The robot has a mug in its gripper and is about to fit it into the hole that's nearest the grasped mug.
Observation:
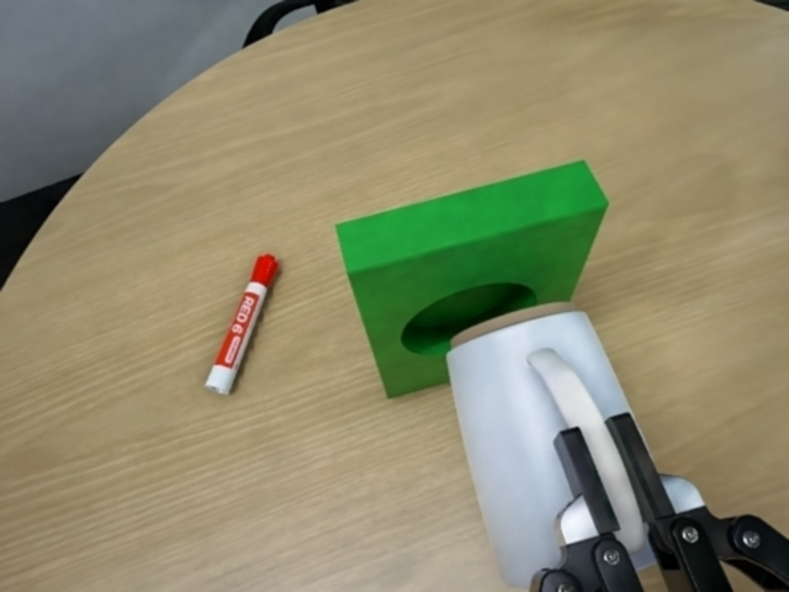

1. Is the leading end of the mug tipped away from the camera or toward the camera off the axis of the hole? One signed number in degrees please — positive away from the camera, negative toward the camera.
-14

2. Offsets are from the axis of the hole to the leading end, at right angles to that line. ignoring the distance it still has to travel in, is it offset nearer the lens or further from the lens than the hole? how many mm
nearer the lens, 9.1 mm

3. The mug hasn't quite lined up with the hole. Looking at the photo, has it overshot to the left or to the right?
It has overshot to the right.

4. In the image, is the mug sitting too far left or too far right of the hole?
Right

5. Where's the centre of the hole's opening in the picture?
(469, 322)

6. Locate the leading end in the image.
(510, 323)

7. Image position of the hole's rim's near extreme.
(455, 292)

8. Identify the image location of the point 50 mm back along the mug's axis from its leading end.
(539, 411)

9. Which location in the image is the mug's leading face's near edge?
(508, 313)

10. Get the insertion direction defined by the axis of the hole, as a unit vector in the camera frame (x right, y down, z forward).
[-0.24, -0.84, 0.49]

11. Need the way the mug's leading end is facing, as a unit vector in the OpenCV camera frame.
[-0.26, -0.93, 0.26]

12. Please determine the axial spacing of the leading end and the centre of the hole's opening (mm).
13.4 mm

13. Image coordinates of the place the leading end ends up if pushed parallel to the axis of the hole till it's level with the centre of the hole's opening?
(502, 303)
